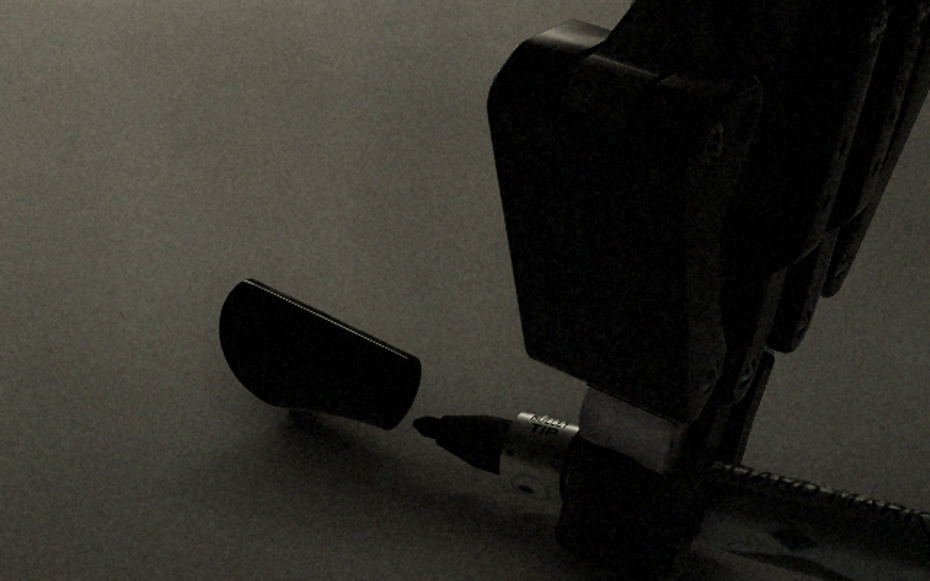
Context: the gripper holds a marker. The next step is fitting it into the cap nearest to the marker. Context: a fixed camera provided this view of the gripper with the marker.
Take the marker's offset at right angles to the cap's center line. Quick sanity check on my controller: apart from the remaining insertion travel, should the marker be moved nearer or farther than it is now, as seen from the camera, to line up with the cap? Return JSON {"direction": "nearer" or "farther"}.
{"direction": "nearer"}
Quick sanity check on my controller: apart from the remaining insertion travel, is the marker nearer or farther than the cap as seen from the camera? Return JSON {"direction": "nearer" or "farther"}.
{"direction": "farther"}
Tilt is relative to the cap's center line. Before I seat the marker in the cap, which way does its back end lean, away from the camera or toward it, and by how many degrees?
Toward the camera, by 9 degrees.
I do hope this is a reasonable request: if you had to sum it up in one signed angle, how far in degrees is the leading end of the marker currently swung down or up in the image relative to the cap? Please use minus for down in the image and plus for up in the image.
-8°
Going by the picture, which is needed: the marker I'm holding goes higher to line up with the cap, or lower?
higher
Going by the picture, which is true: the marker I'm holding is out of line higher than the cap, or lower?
lower
